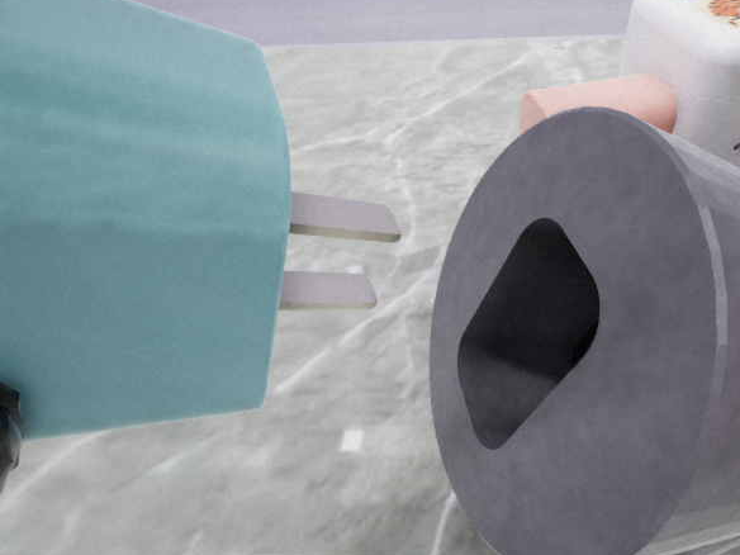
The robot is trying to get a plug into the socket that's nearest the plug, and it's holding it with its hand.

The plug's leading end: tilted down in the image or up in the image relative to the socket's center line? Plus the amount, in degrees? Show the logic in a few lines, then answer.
Leading end at x=384, y=260
30 mm back along its center line: x=108, y=242
If it were straight, that would be at x=113, y=214
The difference has a component of 30.9 px down in the image
At about 9.54 px/mm, that's 30.9 / 9.54 = 3.2 mm
Its rear end leans asin(3.2 / 30) = 6° that way, so its leading end points up in the image
Final answer: Up, 6°
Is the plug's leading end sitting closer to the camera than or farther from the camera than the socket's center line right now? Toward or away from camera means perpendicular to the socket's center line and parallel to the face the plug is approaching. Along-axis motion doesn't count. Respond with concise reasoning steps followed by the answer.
Leading end at x=384, y=260, socket at x=511, y=340
Gap along the axis ≈ 27.1 mm
Pushed straight in, it lands at x=535, y=285
Its miss has a component of 16.3 px closer to the camera
Scale that way ≈ 3.11 px/mm
Offset = 16.3 / 3.11 = 5.2 mm
Final answer: Closer
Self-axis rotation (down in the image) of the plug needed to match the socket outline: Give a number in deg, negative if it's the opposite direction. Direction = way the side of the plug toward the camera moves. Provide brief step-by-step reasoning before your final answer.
Across its leading end, its midline runs from x=372, y=294 to x=398, y=219
Matched to the socket, that would run from x=372, y=295 to x=397, y=218
So it's rolled about 1° down in the image
Final answer: -1
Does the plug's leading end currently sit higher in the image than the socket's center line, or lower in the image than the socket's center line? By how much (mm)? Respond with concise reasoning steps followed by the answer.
Leading end at x=384, y=260, socket at x=511, y=340
Gap along the axis ≈ 27.1 mm
Pushed straight in, it lands at x=535, y=285
Its miss has a component of 57.8 px up in the image
Scale that way ≈ 5.48 px/mm
Offset = 57.8 / 5.48 = 10.5 mm
Final answer: Higher, 10.5 mm
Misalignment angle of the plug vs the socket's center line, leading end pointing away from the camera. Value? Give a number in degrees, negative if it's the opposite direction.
6
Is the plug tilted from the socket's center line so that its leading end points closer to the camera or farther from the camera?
Farther
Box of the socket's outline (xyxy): [457, 218, 598, 448]
